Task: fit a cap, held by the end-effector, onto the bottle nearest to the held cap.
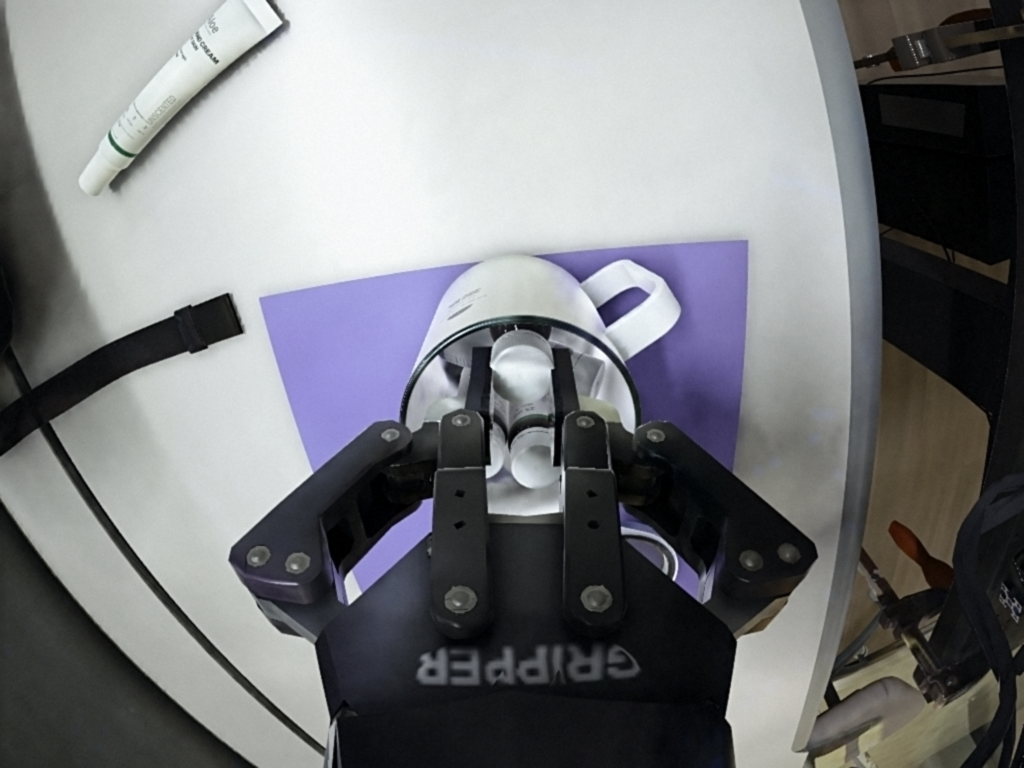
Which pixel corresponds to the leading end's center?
(521, 358)
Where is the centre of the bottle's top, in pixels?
(521, 335)
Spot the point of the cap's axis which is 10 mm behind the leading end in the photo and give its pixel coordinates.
(521, 371)
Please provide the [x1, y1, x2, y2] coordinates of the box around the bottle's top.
[499, 313, 544, 356]
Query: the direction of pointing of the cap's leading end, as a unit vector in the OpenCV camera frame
[0.00, -0.44, 0.90]
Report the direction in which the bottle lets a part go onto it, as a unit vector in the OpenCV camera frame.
[-0.01, -0.43, 0.90]
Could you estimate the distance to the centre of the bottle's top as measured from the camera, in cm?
18.6 cm
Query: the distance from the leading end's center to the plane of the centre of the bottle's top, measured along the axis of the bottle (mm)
10.8
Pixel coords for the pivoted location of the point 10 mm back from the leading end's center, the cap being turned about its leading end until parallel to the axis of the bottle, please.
(522, 370)
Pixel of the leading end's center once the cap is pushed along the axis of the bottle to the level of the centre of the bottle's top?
(520, 347)
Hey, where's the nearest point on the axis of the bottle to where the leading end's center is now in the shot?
(522, 346)
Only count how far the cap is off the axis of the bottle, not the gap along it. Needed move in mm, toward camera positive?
4.5 mm
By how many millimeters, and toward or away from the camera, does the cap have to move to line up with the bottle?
4.5 mm toward the camera.
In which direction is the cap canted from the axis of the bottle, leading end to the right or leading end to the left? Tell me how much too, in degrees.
0.7° right
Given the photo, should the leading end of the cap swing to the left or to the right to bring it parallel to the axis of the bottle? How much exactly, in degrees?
0.7° left
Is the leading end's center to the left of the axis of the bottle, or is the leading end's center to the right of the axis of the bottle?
left
